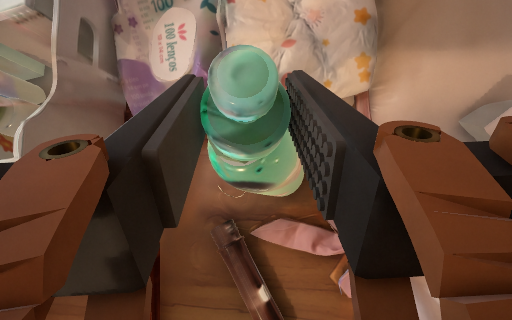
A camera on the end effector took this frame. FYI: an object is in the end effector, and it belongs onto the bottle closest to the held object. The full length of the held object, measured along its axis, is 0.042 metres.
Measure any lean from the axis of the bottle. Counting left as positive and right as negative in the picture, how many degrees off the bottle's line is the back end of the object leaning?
-14.3°
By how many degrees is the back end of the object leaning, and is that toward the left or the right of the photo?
14.3°, toward the right.
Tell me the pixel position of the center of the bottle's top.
[233, 131]
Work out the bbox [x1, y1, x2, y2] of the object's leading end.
[207, 85, 285, 161]
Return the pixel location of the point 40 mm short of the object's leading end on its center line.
[243, 77]
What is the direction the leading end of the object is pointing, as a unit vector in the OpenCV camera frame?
[-0.01, 0.16, 0.99]
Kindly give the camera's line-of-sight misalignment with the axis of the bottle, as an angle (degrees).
24.3°
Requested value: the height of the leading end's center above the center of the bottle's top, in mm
14.6 mm
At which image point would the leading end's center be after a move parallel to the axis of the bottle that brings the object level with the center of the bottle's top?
[254, 131]
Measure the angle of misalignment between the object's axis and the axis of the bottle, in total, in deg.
14.3°
